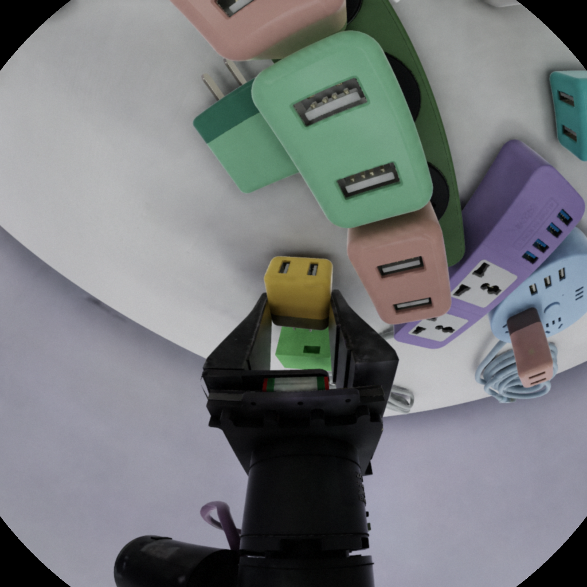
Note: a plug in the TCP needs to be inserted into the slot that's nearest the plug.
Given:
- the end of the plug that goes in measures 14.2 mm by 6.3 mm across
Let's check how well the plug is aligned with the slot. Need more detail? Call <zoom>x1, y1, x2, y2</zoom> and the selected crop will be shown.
<zoom>250, 280, 360, 390</zoom>
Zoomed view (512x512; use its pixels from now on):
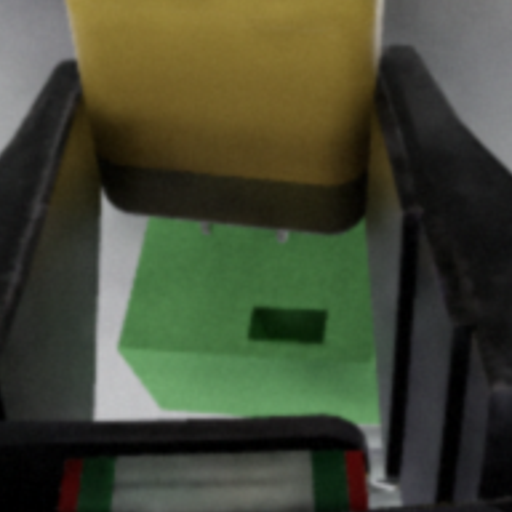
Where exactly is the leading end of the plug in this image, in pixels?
[246, 230]
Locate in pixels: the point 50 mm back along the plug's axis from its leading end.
[231, 8]
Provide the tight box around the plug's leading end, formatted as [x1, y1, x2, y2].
[202, 214, 289, 247]
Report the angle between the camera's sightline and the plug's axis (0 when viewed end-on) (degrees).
38 deg
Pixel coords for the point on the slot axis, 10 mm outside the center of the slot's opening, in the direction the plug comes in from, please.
[277, 301]
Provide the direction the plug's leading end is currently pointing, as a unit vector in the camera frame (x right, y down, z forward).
[0.07, 0.72, 0.69]
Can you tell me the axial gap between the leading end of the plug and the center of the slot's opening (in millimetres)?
35.9 mm
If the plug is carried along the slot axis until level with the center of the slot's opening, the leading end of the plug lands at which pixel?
[287, 324]
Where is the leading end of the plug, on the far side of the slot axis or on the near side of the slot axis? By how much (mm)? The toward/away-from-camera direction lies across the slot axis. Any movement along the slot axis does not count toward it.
Far side, 0.3 mm
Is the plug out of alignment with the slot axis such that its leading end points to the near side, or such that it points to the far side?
Near side
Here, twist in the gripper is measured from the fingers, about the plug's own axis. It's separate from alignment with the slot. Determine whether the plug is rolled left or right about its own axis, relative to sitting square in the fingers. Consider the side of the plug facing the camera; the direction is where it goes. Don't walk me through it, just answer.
Left
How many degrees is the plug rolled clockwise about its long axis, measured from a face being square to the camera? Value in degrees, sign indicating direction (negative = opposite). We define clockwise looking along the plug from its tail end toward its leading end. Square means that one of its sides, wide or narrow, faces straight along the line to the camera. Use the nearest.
13
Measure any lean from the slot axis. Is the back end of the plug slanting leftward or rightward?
It slants rightward.
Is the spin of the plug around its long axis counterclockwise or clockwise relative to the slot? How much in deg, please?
Counterclockwise, 1 deg
